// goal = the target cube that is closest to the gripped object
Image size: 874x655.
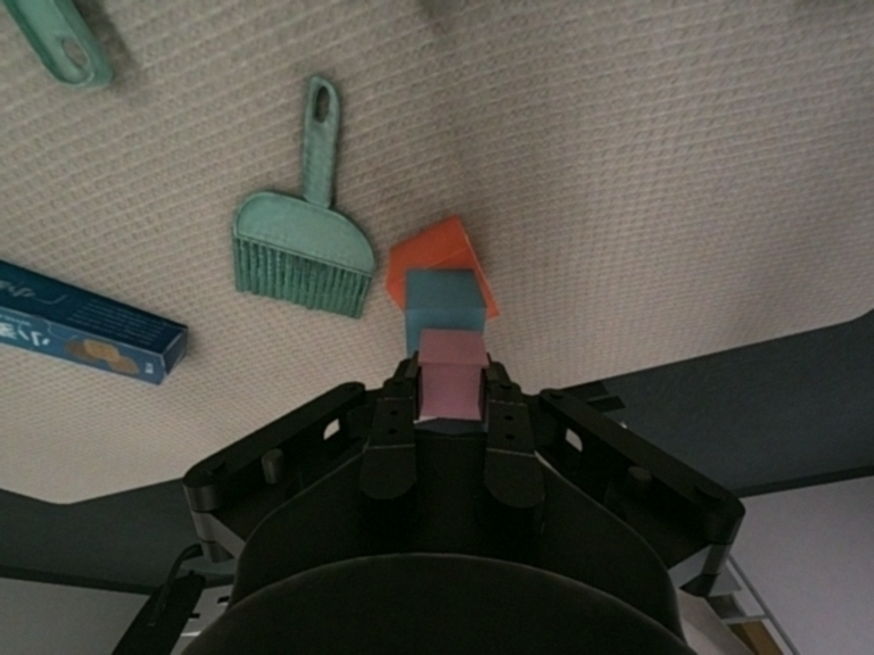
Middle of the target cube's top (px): [444, 339]
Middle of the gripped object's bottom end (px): [451, 355]
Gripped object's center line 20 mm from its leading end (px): [450, 374]
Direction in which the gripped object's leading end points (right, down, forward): [0.06, -0.44, 0.90]
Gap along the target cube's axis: 15.0 mm
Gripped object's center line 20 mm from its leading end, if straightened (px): [455, 381]
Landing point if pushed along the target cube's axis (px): [448, 338]

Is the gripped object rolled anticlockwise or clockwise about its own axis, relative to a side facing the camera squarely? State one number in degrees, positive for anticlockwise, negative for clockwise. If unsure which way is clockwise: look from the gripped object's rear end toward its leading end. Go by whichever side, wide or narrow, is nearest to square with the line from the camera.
-0.5

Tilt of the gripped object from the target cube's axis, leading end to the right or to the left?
Right

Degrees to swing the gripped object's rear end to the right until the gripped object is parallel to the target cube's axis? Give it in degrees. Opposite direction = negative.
5.4

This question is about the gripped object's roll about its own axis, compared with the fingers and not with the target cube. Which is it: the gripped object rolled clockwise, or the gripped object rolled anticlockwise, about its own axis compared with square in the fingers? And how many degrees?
0.2° clockwise

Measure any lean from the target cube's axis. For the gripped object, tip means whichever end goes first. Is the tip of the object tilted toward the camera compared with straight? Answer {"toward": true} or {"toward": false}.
{"toward": false}

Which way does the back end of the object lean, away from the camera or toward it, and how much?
Toward the camera, 14.8 degrees.
